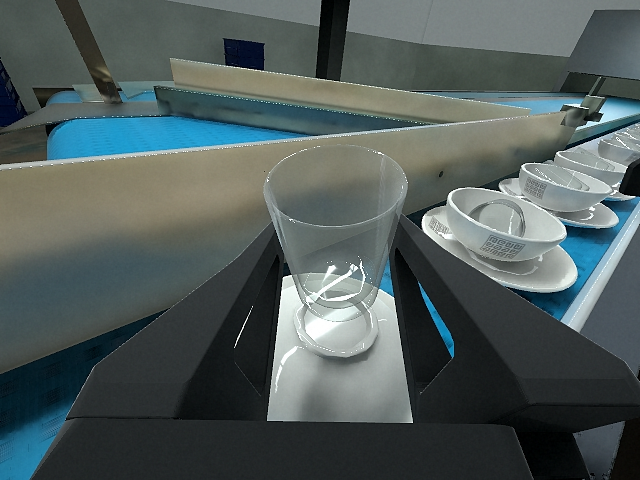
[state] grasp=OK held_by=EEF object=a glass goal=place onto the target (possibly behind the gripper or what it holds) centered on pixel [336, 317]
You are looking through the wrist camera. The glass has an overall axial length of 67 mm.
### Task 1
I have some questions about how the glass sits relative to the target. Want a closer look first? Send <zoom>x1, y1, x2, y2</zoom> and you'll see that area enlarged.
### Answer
<zoom>170, 140, 500, 470</zoom>
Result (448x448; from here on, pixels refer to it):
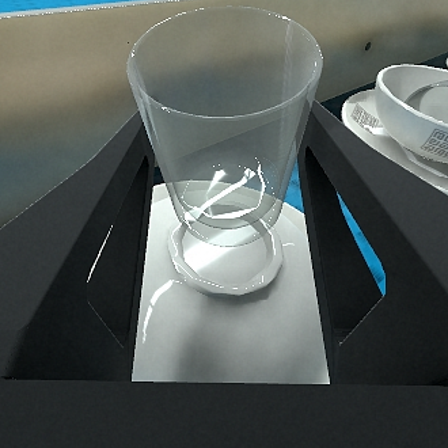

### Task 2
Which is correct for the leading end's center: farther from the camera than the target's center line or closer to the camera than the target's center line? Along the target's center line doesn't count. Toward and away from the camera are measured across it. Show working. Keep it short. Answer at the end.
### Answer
Leading end at (227, 200), target at (225, 240)
Gap along the axis ≈ 15.9 mm
Pushed straight on, it lands at (221, 227)
Its miss has a component of 11.8 px farther from the camera
Scale that way ≈ 1.97 px/mm
Offset = 11.8 / 1.97 = 6.0 mm
Final answer: Farther

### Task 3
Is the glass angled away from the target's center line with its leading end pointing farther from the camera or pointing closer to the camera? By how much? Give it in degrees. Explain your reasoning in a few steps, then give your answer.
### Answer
If it were straight, the glass would be seen about 45° from end-on
It's seen about 33° from end-on
Its top leans 45 - 33 = 12° closer to the camera, so its leading end points farther from the camera
Final answer: 12° farther

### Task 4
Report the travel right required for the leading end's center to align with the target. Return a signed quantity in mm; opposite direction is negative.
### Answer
2.5

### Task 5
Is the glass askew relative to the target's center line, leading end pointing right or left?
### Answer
Right

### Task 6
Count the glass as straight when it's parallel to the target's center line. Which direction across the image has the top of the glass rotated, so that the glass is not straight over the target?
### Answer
Left
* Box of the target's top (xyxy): [168, 198, 283, 294]
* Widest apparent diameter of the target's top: 118 px
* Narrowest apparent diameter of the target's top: 94 px
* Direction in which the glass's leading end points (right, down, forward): [0.06, 0.68, 0.73]
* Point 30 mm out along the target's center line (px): (237, 185)
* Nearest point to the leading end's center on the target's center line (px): (231, 213)
